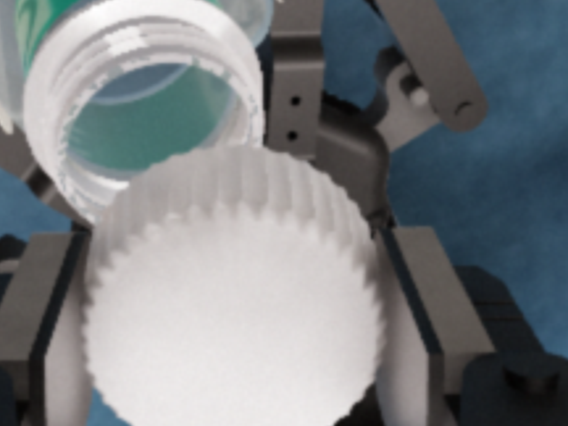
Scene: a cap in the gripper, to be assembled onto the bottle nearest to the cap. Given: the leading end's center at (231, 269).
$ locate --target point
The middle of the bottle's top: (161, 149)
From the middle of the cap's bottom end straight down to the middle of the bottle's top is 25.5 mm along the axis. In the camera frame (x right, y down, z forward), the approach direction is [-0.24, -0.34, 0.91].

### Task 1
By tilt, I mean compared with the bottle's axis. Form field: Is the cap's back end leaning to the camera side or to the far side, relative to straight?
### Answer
The back end leans 3.9° to the camera side.
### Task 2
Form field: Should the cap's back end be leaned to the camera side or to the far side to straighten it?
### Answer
The back end should be leaned 3.9° to the far side.
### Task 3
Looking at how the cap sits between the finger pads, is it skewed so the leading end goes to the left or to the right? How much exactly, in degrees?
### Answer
0.3° right
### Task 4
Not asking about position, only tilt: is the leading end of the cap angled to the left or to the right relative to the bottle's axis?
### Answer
right
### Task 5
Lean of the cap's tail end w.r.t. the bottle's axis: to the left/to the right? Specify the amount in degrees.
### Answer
12.5° left
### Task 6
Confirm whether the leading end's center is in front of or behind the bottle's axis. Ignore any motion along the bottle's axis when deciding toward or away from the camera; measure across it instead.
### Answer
behind
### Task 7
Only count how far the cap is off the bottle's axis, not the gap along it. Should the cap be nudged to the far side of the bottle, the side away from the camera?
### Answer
No
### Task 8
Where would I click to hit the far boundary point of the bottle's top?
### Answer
(193, 231)
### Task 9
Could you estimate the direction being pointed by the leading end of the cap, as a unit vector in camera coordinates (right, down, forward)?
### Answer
[-0.01, -0.35, 0.94]
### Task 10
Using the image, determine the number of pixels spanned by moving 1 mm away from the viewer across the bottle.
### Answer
6.0
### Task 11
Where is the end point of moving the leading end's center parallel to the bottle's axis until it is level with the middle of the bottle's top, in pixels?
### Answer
(191, 166)
